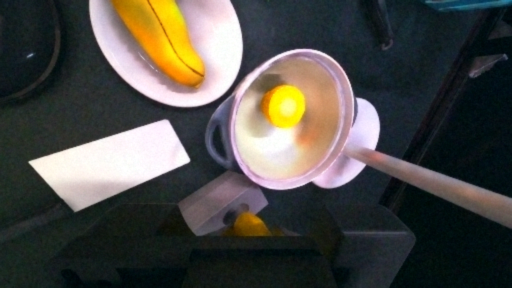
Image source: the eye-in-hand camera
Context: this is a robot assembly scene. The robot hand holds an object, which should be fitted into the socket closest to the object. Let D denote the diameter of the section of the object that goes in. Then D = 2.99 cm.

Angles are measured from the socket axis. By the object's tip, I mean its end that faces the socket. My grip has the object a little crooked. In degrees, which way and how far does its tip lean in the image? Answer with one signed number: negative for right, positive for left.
-12°
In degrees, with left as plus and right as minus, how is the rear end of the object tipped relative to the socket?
+12°
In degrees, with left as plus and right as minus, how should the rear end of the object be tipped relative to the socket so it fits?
-12°
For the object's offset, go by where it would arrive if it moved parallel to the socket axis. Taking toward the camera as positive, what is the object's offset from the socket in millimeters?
4 mm
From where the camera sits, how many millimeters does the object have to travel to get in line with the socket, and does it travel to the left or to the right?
6 mm, to the left
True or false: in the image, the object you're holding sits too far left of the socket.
False
